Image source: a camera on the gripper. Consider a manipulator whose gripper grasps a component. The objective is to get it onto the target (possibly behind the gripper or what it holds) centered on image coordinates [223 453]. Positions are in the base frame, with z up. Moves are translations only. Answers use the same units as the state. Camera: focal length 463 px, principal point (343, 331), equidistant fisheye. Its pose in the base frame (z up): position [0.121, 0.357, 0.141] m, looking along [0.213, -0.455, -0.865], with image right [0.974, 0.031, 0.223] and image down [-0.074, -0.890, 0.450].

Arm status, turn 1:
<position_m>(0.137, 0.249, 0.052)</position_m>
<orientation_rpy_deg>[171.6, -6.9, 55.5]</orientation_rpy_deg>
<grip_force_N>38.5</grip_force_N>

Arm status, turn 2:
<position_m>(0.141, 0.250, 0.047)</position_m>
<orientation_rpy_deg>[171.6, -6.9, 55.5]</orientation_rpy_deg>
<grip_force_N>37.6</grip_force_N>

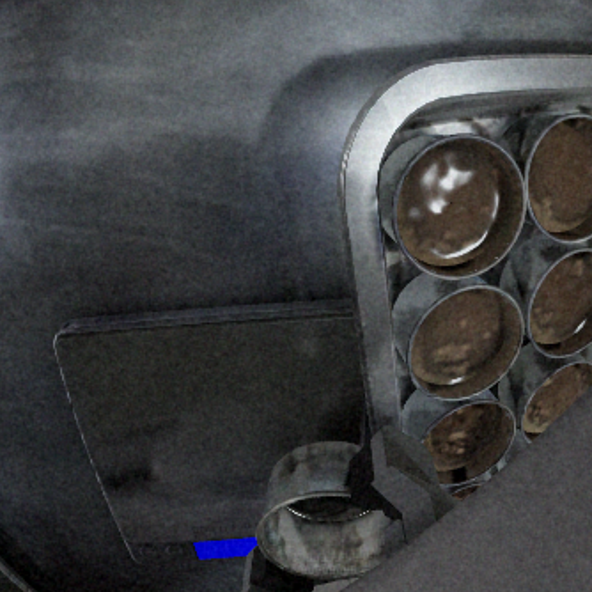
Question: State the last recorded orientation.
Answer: [171.6, -6.9, 55.5]
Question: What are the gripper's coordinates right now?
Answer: (0.141, 0.250, 0.047)
